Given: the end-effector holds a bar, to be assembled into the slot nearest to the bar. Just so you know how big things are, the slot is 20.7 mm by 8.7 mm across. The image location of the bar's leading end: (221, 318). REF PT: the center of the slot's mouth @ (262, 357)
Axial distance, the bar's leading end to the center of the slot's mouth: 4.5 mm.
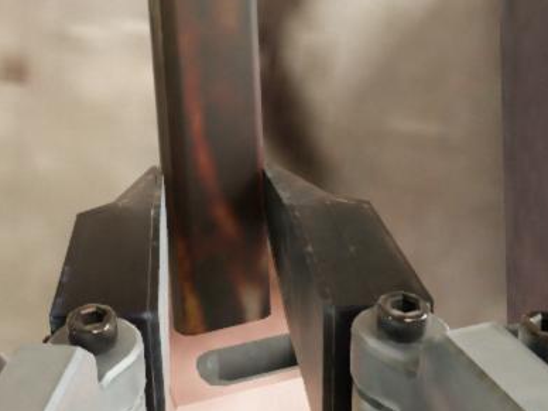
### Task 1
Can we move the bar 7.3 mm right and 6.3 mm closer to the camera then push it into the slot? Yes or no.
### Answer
No. Tilt the bar's tail end 5° closer to the camera, pivoting on its leading end. Roll it 6° clockwise, as seen from its tail end. Then make that move, and slide it straight in.
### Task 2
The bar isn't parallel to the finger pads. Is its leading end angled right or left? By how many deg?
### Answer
Right, 1°
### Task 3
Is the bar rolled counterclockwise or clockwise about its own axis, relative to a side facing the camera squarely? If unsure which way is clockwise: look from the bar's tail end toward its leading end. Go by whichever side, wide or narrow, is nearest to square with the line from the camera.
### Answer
Counterclockwise
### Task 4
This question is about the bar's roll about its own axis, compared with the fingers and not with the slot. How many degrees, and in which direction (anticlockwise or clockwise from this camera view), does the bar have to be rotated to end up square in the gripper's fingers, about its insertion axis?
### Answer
19°, clockwise
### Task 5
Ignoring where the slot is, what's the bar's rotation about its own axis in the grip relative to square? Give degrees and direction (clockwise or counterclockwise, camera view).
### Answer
19° counterclockwise
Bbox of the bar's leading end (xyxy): [172, 301, 270, 336]
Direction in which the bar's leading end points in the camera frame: [0.07, 0.98, 0.20]
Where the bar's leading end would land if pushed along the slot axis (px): (223, 337)
